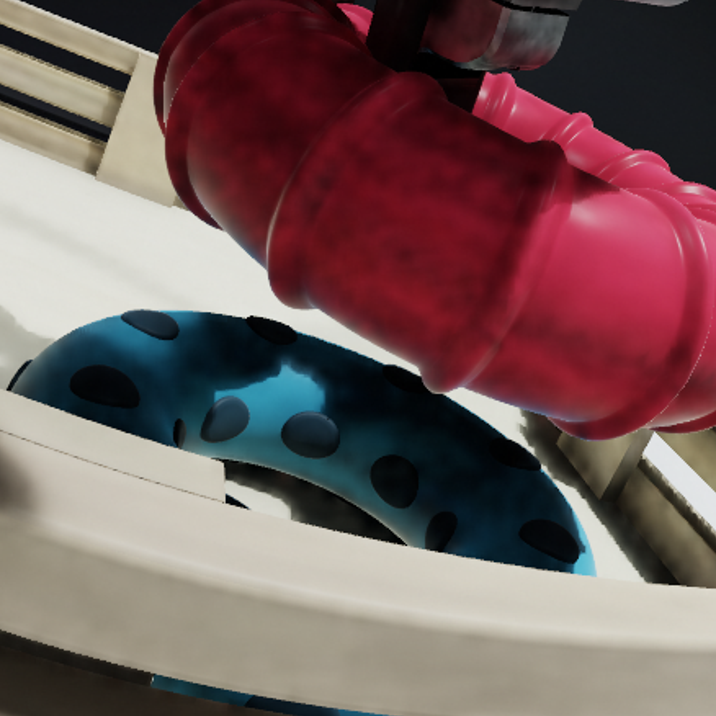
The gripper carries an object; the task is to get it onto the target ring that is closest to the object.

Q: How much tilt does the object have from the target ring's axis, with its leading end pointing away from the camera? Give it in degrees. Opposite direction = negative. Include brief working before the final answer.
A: If it were straight, the object would be seen about 78° from end-on
It's seen about 72° from end-on
Its tail end leans 78 - 72 = 6° closer to the camera, so its leading end points farther from the camera
=> 6
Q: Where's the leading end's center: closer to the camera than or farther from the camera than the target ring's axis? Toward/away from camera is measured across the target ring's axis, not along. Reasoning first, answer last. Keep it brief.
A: Leading end at (435, 273), target ring at (339, 425)
Gap along the axis ≈ 26.9 mm
Pushed straight on, it lands at (366, 427)
Its miss has a component of 9.5 px farther from the camera
Scale that way ≈ 2.62 px/mm
Offset = 9.5 / 2.62 = 3.6 mm
=> Farther
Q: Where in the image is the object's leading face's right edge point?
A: (673, 390)
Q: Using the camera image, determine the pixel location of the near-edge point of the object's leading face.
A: (388, 386)
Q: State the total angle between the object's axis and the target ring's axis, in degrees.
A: 7
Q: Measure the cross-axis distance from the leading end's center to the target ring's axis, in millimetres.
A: 5.3
